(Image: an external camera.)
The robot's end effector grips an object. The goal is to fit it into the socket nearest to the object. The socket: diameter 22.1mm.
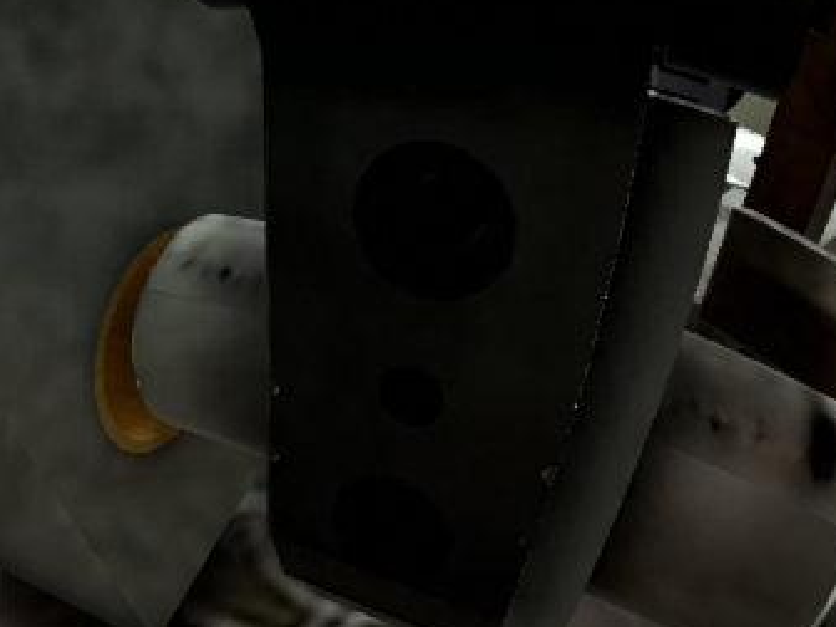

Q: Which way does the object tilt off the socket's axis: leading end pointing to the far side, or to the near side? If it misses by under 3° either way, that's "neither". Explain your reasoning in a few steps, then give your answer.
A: If it were straight, the object would be seen about 60° from end-on
It's seen about 59° from end-on
Its tail end leans 60 - 59 = 1° to the near side, so its leading end points to the far side
Answer: neither
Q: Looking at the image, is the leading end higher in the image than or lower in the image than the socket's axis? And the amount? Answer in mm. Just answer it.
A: higher, 2.9 mm
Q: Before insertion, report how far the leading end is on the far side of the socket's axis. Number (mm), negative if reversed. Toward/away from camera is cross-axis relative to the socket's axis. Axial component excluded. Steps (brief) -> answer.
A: Leading end at (191,318), socket at (169,342)
Gap along the axis ≈ 4.6 mm
Pushed straight in, it lands at (152,308)
Its miss has a component of 25.8 px to the near side
Scale that way ≈ 5.16 px/mm
Offset = 25.8 / 5.16 = 5.0 mm
Answer: -5.0
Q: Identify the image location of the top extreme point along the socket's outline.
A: (198,242)
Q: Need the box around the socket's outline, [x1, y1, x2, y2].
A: [103, 240, 223, 440]
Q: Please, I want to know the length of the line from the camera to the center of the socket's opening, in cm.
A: 7.6 cm
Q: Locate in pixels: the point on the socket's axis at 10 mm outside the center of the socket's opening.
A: (253,365)
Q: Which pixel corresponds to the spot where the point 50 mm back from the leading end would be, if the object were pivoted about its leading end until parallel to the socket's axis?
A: (717,505)
